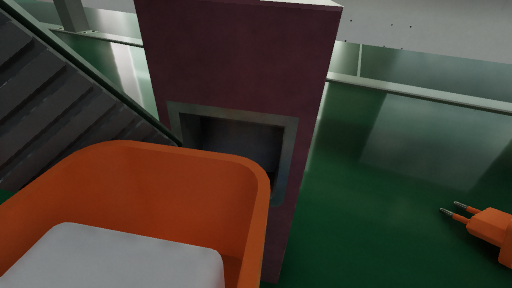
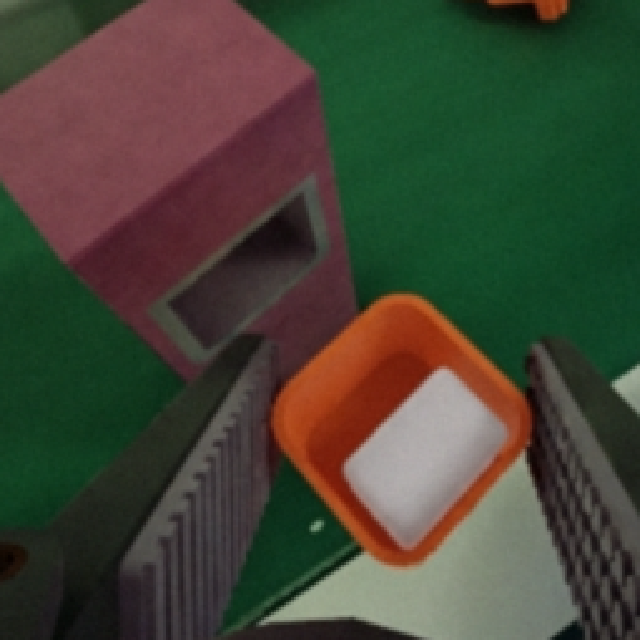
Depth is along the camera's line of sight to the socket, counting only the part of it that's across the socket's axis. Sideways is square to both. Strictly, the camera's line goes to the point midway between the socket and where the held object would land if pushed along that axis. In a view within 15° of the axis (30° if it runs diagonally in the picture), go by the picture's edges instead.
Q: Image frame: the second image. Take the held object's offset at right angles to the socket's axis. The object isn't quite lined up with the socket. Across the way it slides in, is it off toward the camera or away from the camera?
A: toward
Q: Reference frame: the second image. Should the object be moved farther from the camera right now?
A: Yes
